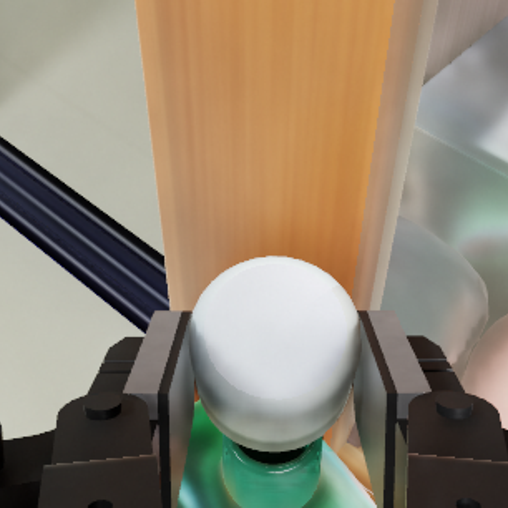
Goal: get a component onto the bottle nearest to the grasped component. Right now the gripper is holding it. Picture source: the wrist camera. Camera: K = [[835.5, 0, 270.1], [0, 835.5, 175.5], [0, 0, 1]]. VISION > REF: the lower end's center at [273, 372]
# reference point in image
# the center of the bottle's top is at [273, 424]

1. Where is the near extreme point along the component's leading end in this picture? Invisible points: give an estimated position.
[270, 452]

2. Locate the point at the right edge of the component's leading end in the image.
[351, 375]

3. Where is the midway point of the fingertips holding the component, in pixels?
[274, 373]

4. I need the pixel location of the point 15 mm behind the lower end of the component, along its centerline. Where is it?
[274, 346]

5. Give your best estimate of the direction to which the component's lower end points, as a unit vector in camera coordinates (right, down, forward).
[-0.01, 0.52, 0.85]

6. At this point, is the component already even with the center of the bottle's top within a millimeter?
No

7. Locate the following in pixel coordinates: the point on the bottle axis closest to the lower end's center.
[275, 373]

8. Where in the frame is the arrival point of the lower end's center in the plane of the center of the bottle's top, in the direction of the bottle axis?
[271, 424]

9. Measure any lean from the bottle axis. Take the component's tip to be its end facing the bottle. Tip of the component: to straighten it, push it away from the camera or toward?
Toward

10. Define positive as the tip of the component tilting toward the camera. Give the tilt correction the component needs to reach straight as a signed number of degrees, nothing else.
13

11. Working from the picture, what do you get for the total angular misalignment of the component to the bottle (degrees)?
13

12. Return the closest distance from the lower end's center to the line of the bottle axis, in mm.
0
